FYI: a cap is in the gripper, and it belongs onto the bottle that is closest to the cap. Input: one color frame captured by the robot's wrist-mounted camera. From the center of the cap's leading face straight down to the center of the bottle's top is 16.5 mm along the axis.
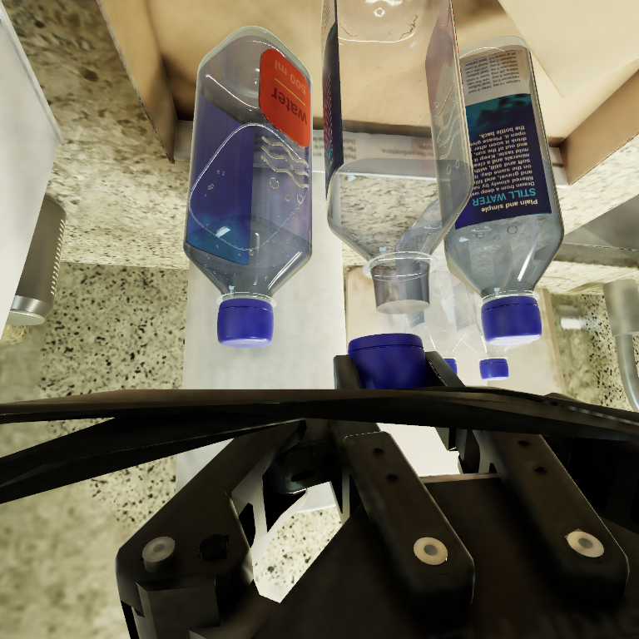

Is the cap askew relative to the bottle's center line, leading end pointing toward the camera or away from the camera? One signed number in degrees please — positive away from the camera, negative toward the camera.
-0.8
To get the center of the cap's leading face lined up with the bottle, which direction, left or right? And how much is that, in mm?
8.5 mm right
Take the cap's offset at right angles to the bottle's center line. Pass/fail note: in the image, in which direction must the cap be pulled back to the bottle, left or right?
Right
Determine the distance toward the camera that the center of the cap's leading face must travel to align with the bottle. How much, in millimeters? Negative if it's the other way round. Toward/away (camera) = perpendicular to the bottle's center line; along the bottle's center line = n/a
-12.5
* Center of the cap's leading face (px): (384, 340)
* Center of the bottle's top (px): (402, 307)
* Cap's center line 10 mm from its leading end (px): (386, 365)
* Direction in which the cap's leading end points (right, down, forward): [-0.05, -0.97, 0.24]
